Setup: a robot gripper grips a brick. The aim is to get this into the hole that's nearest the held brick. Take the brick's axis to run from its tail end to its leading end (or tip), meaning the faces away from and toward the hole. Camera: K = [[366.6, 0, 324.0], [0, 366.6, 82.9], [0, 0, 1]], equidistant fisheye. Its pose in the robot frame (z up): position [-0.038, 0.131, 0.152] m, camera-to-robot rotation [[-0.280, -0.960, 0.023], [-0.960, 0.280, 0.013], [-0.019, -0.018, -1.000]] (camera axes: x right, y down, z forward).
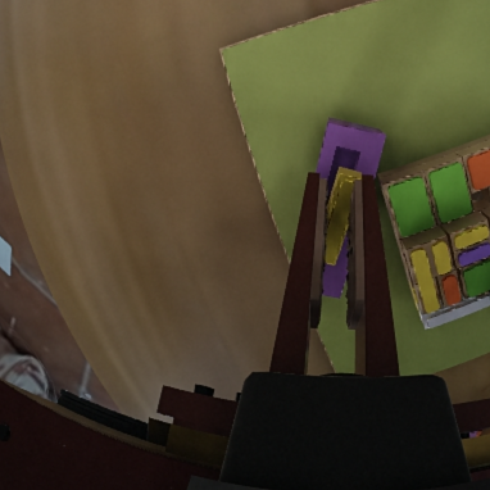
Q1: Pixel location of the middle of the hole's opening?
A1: (337, 192)
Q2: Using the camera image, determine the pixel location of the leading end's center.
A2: (337, 211)
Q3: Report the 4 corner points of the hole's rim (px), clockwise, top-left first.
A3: (336, 146), (360, 151), (338, 235), (315, 230)
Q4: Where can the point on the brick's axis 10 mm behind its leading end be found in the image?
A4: (337, 222)
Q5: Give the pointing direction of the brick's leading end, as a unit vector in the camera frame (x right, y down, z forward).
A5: [0.02, 0.00, 1.00]
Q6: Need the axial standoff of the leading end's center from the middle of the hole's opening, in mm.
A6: 6.0
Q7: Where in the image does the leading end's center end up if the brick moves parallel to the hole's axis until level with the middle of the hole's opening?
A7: (336, 206)
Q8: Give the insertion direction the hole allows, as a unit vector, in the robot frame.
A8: [0.00, 0.00, -1.00]
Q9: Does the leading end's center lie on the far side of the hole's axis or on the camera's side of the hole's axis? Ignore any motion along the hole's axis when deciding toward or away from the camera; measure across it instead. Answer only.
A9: Far side
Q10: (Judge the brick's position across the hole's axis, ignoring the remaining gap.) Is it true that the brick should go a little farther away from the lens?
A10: No
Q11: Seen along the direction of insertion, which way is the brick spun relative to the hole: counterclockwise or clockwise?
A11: It's spun clockwise.
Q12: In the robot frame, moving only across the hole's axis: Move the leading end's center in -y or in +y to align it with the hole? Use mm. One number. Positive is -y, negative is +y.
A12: 1.7
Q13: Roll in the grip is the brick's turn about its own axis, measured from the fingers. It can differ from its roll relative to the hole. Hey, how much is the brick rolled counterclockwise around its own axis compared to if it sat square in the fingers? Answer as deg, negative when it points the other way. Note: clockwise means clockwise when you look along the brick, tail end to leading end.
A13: -13.2
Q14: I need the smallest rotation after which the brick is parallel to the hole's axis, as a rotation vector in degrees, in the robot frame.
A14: [1, 1, 0]
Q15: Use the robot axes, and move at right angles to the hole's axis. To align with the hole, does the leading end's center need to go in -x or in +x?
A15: +x
